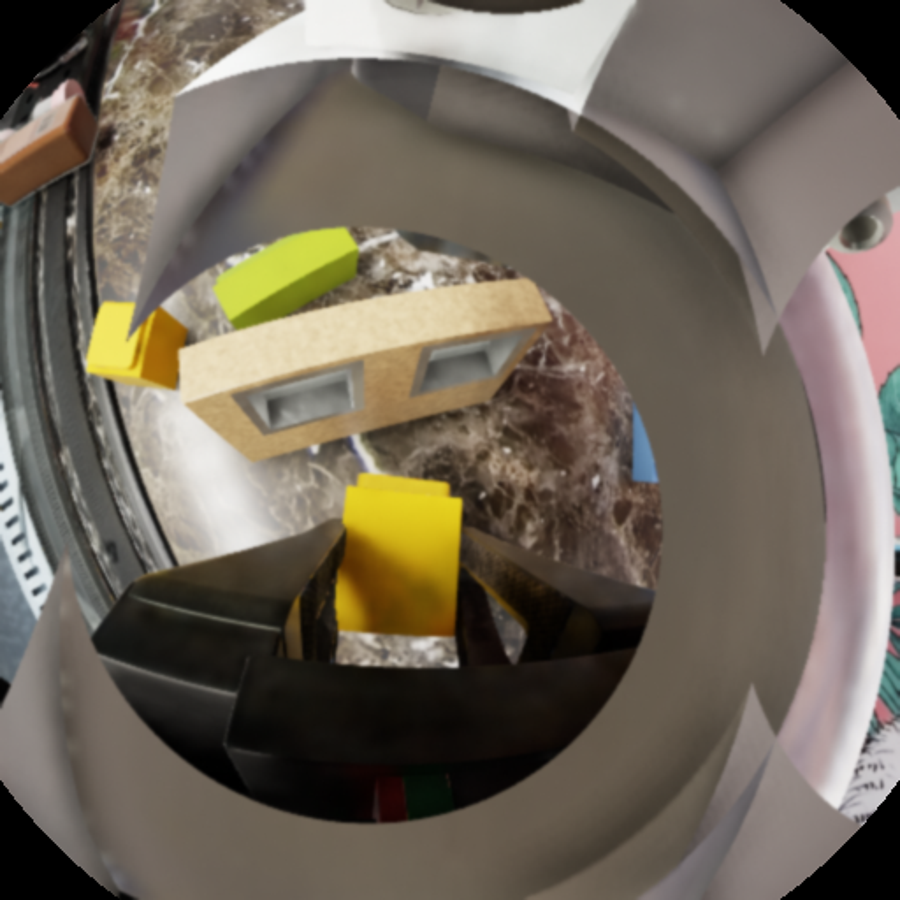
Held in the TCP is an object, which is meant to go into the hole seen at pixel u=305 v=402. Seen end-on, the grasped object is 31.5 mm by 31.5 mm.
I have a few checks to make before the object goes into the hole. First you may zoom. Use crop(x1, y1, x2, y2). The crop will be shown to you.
crop(170, 260, 640, 730)
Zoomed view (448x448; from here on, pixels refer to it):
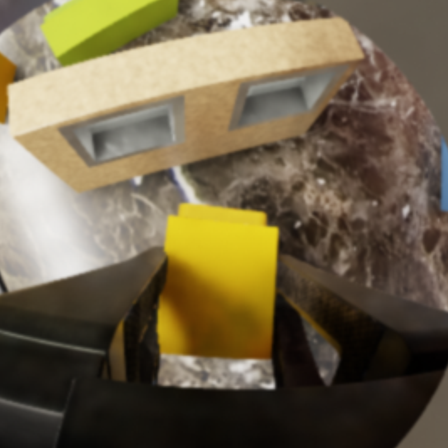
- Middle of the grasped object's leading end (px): [220, 216]
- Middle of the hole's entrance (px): [129, 135]
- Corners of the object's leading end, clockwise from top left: [179, 201], [269, 212], [252, 228], [179, 219]
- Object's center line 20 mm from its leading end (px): [214, 278]
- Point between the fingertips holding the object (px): [215, 271]
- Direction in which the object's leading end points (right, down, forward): [0.06, -0.95, 0.32]
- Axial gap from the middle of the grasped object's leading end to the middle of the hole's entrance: 0.0355 m
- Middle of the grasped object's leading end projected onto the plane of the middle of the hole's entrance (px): [191, 119]
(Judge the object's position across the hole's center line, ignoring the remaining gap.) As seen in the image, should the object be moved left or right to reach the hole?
Left
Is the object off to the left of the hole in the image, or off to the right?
It's off to the right.
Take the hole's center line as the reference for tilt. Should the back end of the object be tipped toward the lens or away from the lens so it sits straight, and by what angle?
Away from the lens, 3°
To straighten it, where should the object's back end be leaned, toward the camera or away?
It should be leaned away from the camera.
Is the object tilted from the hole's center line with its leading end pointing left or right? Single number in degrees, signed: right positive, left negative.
22
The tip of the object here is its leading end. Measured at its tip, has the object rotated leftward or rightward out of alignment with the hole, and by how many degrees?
Rightward, 22°
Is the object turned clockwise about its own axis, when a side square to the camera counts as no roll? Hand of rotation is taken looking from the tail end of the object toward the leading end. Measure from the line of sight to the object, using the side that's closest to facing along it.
Yes
